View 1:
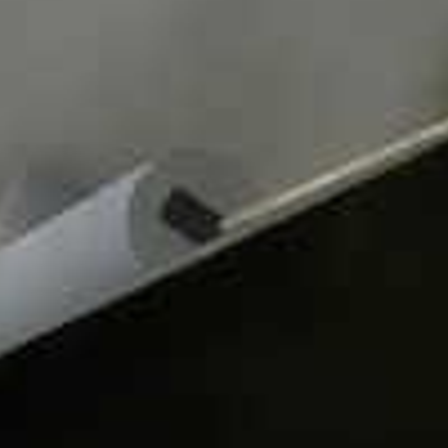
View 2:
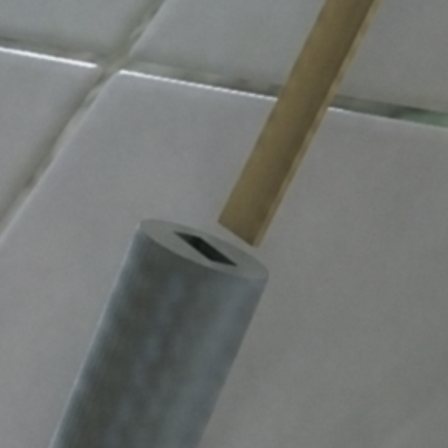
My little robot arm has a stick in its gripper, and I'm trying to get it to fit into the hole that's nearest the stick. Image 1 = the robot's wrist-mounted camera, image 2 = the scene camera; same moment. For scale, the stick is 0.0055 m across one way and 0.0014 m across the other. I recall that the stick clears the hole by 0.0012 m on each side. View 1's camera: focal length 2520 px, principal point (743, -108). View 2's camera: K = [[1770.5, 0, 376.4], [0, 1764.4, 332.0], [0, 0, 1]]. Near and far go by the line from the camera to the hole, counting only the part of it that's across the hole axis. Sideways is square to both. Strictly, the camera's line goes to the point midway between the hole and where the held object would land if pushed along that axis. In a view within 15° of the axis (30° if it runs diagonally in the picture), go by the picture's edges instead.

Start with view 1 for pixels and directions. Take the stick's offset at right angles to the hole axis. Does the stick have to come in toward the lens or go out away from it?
in
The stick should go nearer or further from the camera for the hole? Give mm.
Nearer, 2 mm.
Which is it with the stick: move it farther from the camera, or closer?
Move it closer to the camera, 2 mm.
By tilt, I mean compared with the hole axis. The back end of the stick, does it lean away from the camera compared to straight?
Yes
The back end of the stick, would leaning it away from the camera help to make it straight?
No
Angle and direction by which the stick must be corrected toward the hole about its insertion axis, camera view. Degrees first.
14° clockwise
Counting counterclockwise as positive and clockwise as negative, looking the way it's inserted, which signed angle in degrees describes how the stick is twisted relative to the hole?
14°
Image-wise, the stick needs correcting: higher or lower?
Higher
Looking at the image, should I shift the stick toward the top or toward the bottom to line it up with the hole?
Shift it toward the top of the image.
